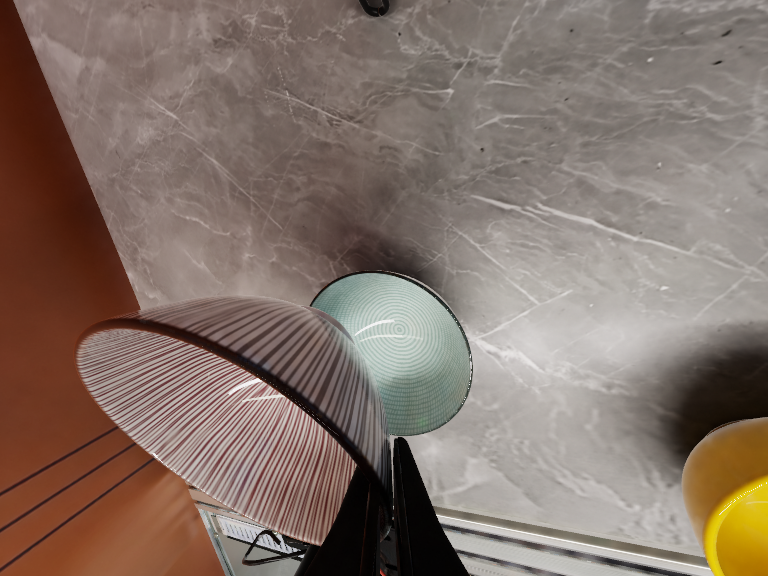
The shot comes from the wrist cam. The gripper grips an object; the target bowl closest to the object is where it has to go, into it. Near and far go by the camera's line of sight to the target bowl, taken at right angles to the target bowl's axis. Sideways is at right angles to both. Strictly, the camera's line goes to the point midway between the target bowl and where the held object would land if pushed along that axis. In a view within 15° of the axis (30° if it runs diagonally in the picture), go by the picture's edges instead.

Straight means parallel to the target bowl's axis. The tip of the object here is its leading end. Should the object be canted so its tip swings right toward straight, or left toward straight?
Right

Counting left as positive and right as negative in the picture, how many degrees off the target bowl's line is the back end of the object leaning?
-12°

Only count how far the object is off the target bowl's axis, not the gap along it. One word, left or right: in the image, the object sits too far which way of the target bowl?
left

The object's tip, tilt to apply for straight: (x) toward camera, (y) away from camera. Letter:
y

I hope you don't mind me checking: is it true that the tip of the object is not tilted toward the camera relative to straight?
No

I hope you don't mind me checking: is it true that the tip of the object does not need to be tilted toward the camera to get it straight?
Yes
